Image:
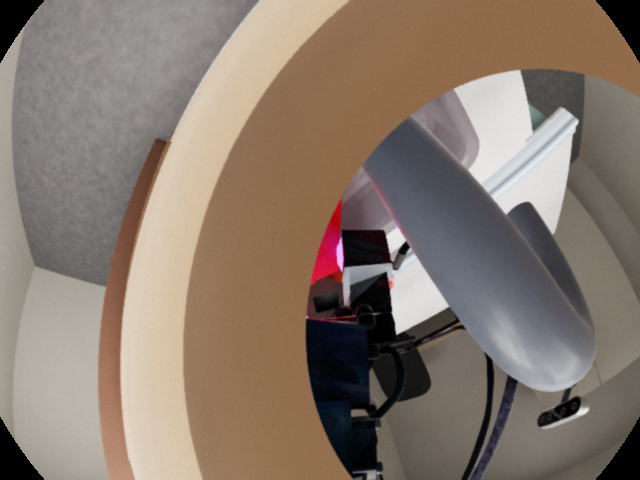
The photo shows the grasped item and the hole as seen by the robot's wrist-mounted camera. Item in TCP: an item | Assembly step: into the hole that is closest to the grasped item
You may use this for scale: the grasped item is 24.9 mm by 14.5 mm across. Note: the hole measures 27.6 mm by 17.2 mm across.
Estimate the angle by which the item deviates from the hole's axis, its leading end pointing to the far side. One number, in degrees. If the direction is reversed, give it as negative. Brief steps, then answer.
Leading end at x=319, y=270
20 mm back along its center line: x=318, y=256
If it were straight, that would be at x=317, y=256
The difference has a component of 0.2 px to the near side
At about 1.23 px/mm, that's 0.2 / 1.23 = 0.2 mm
Its back end leans asin(0.2 / 20) = 1° that way, so its leading end points to the far side
So: 1

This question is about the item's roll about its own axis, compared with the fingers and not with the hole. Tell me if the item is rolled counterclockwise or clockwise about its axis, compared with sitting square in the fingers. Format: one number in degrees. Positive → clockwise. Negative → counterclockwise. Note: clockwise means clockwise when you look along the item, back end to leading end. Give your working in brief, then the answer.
Across its leading end, its midline runs from x=304, y=276 to x=333, y=263
Square in the fingers, that would run from x=302, y=270 to x=335, y=269
So it's rolled about 24° counterclockwise
So: -24

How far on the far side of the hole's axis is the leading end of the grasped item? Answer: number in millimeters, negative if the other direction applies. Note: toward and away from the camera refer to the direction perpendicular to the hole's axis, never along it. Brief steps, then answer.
Leading end at x=319, y=270, hole at x=327, y=301
Gap along the axis ≈ 67.2 mm
Pushed straight in, it lands at x=323, y=302
Its miss has a component of 0.4 px to the far side
Scale that way ≈ 0.93 px/mm
Offset = 0.4 / 0.93 = 0.4 mm
So: 0.4

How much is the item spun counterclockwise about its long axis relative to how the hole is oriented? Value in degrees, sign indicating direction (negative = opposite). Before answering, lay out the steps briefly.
Across its leading end, its midline runs from x=304, y=276 to x=333, y=263
Matched to the hole, that would run from x=303, y=273 to x=335, y=266
So it's rolled about 12° counterclockwise
So: 12

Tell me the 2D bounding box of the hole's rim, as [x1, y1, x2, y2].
[312, 291, 343, 313]

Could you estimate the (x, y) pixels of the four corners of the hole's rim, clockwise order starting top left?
x=312, y=297, x=339, y=291, x=343, y=306, x=316, y=313

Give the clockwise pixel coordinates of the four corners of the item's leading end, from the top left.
x=300, y=268, x=329, y=256, x=338, y=271, x=308, y=284

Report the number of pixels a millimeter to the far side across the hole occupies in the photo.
0.9

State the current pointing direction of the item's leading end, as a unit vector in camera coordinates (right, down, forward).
[0.03, 0.57, 0.82]

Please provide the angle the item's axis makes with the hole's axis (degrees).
1
